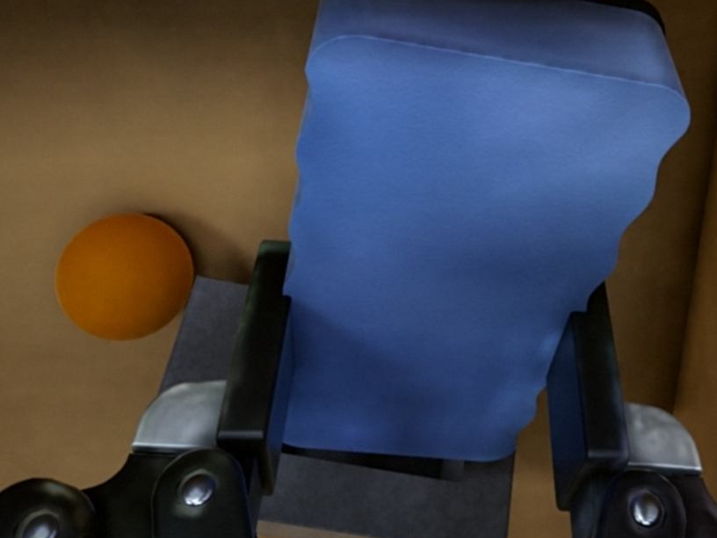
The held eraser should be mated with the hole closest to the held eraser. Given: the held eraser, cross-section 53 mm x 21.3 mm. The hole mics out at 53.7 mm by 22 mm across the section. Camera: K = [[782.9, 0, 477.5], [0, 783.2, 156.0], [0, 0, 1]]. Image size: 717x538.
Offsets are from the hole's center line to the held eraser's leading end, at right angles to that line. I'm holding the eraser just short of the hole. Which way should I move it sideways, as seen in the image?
Left.
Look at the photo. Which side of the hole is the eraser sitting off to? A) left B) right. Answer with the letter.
B
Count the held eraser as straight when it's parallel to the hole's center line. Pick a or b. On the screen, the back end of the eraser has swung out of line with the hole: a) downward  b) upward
b
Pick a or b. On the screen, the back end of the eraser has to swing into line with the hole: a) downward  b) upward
a
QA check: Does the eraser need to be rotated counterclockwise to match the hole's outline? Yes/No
No
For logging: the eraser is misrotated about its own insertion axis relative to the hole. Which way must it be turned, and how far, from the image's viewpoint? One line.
clockwise 5 degrees
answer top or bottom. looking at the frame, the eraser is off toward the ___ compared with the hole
bottom
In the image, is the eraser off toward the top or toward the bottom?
Bottom
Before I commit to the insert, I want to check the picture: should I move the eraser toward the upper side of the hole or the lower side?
Move it toward the upper side in the picture.
